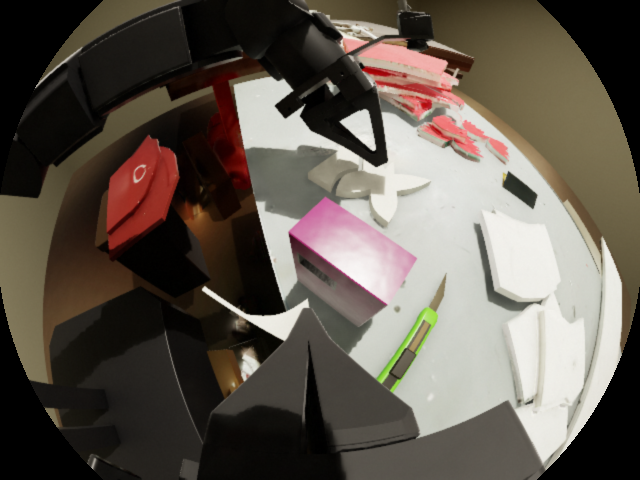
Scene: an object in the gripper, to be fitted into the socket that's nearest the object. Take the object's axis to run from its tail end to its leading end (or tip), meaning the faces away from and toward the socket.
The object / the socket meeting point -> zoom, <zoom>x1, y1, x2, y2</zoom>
<zoom>290, 210, 400, 320</zoom>
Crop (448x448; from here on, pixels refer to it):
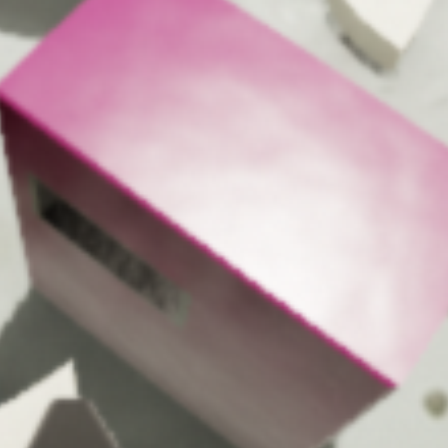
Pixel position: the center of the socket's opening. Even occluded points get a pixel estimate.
(106, 251)
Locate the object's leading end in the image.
(72, 368)
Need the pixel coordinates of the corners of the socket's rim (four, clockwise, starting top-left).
(34, 177), (183, 291), (175, 321), (40, 216)
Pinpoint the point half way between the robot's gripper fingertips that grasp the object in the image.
(71, 434)
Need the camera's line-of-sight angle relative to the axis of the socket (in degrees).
73°
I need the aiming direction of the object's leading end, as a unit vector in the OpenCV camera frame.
[0.43, -0.77, 0.46]
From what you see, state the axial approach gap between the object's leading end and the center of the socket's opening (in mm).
15 mm
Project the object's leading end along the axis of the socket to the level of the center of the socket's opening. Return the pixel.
(143, 287)
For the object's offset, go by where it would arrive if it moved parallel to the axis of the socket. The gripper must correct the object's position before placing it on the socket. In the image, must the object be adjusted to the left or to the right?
To the left
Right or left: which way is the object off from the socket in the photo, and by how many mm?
Right, 7 mm
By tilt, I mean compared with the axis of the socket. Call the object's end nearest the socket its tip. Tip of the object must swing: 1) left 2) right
2
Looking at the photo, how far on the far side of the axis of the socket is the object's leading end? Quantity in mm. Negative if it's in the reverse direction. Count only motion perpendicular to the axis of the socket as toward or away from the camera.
1
